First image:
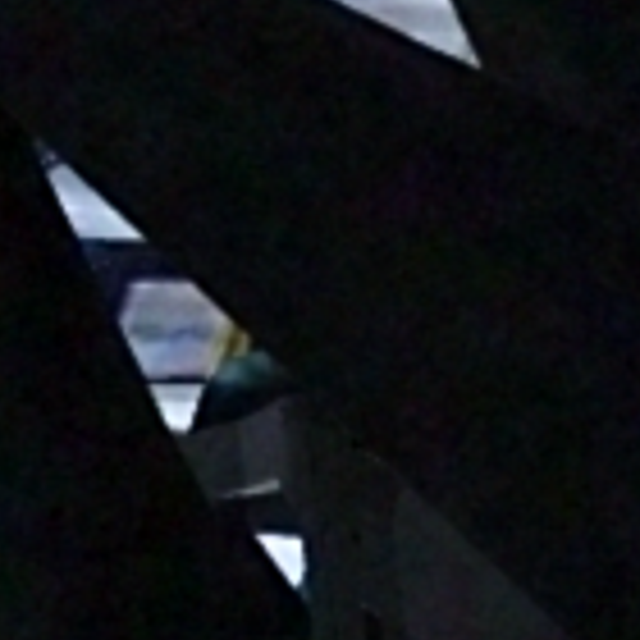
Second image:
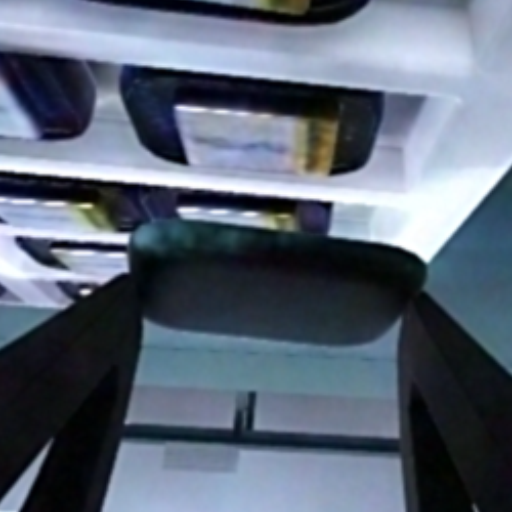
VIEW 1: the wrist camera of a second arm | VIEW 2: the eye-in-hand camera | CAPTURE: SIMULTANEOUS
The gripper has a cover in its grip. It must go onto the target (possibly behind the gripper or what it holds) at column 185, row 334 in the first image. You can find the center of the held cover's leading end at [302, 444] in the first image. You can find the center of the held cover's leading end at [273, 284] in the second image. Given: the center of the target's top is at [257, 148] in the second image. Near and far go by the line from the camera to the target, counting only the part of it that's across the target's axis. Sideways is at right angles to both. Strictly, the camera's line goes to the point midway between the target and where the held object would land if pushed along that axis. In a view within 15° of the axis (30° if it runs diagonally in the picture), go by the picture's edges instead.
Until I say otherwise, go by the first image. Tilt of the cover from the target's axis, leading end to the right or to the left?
left
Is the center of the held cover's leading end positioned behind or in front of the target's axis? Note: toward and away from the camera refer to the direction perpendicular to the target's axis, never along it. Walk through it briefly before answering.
The first image: leading end at [302, 444], target at [185, 334]
The second image: leading end at [273, 284], target at [257, 148]
Let g be the gap along the axis, d the offset away from the first image's camera, and s the offset to the right in the first image
s ≈ 8.5 mm
In the first image it looks 21.8 mm out along the axis: 0.85 g + 0.53 d = 21.8
In the second image it looks 5.0 mm across the axis (right is positive): 0.63 d + 0.78 s = 5.0
Solving: g = 27.3 mm, d = -2.6 mm
=> in front
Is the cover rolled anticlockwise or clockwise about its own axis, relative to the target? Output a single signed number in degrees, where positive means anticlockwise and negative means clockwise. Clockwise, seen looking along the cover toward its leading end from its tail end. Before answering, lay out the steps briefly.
Across its leading end, its midline runs from [272, 530] to [332, 356]
Matched to the target, that would run from [285, 530] to [319, 355]
So it's rolled about 8° clockwise
=> -8
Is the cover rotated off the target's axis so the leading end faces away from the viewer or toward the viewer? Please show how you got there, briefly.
Leading end at [302, 444]
10 mm back along its center line: [337, 489]
If it were straight, that would be at [334, 497]
The difference has a component of 5.0 px toward the viewer
At about 3.47 px/mm, that's 5.0 / 3.47 = 1.4 mm
Its tail end leans asin(1.4 / 10) = 8° that way, so its leading end points away from the viewer
=> away
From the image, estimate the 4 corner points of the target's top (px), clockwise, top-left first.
[130, 287], [274, 286], [238, 380], [97, 381]
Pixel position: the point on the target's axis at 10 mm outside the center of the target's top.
[212, 382]
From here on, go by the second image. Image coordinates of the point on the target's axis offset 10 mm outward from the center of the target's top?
[251, 197]
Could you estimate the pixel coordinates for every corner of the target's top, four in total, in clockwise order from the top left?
[169, 108], [340, 122], [329, 180], [187, 169]
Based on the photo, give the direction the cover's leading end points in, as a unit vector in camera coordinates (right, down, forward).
[0.03, -0.82, 0.57]
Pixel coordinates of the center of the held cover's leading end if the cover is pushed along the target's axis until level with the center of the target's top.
[286, 134]
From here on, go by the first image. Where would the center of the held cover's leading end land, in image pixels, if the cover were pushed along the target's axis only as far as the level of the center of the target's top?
[220, 309]
